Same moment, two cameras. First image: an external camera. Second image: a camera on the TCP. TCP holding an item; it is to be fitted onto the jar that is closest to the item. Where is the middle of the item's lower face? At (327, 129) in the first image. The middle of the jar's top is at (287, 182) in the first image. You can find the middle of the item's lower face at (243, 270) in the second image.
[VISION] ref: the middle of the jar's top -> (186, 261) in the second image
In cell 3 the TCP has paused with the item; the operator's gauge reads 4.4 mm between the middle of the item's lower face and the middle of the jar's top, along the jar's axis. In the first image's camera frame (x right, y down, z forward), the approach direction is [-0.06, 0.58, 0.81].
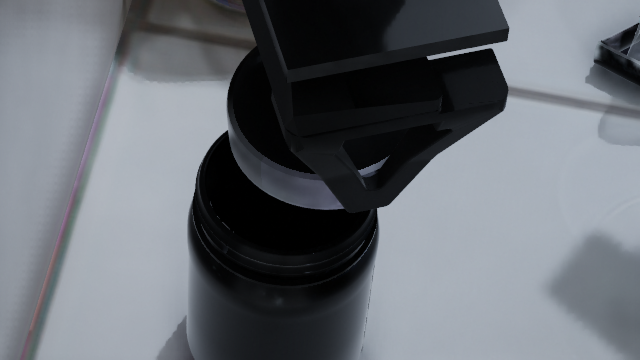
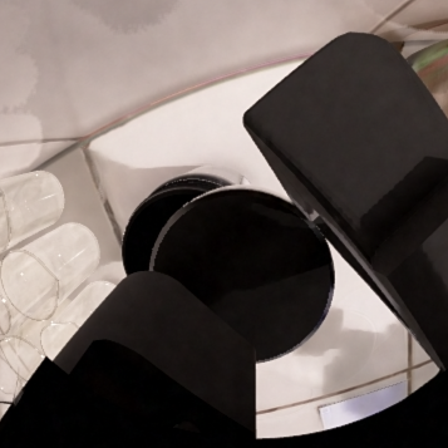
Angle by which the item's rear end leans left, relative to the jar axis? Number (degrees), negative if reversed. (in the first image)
5
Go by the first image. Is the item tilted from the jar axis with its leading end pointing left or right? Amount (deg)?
Right, 5 degrees
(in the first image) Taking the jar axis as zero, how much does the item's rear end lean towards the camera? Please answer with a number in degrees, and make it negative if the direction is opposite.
1
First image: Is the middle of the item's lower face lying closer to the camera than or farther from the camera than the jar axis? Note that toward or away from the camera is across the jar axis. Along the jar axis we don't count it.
Farther
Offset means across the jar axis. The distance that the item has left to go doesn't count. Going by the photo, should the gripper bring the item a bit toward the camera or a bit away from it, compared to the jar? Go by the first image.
A bit toward the camera, 20 mm.
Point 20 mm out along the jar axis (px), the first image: (290, 145)
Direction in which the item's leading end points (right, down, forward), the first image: [0.02, 0.58, 0.82]
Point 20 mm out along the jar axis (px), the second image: (175, 283)
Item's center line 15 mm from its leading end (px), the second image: (240, 285)
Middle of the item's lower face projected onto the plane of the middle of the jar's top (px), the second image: (243, 266)
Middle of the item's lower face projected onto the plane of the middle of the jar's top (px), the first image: (326, 137)
